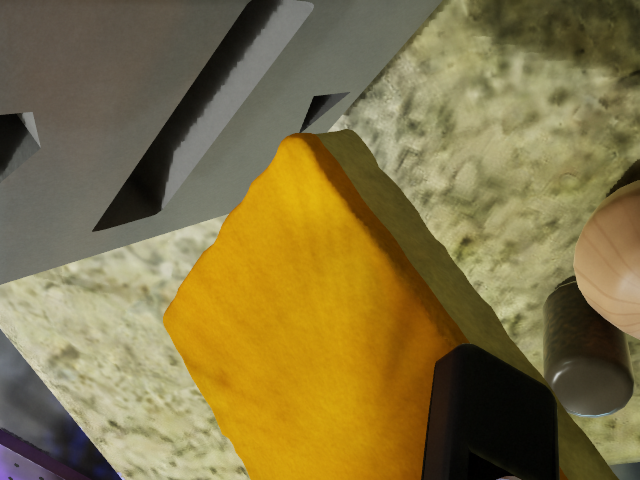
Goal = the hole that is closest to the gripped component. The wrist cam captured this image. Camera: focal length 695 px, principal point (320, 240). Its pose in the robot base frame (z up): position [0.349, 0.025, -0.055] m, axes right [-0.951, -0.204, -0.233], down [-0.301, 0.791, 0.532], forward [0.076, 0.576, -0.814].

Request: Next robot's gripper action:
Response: Tilt the gripped component's rear end 3° right and 7° to the far side, pivoting on its leading end. Twist it 5° clockwise, as seen from its rear end. Shift the gripped component 5.3 mm right and 9.5 mm to the near side. Then slide it straight in.
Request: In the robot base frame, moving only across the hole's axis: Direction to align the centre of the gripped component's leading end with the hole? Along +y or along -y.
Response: -y
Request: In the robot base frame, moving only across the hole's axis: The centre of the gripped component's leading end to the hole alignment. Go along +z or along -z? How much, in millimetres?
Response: +z, 3.9 mm
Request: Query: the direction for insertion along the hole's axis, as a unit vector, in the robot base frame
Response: [0.82, -0.38, -0.42]
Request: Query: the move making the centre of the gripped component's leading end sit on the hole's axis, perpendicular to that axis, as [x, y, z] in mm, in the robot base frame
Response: [-2.6, -9.8, 3.9]
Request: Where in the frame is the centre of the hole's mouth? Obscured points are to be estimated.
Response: (196, 125)
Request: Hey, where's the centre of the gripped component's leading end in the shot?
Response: (243, 225)
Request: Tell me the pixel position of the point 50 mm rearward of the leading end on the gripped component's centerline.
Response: (364, 410)
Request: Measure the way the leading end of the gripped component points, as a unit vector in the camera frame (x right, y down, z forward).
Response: [-0.55, -0.78, 0.30]
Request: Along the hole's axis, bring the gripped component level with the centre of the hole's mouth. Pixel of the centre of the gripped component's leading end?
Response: (188, 152)
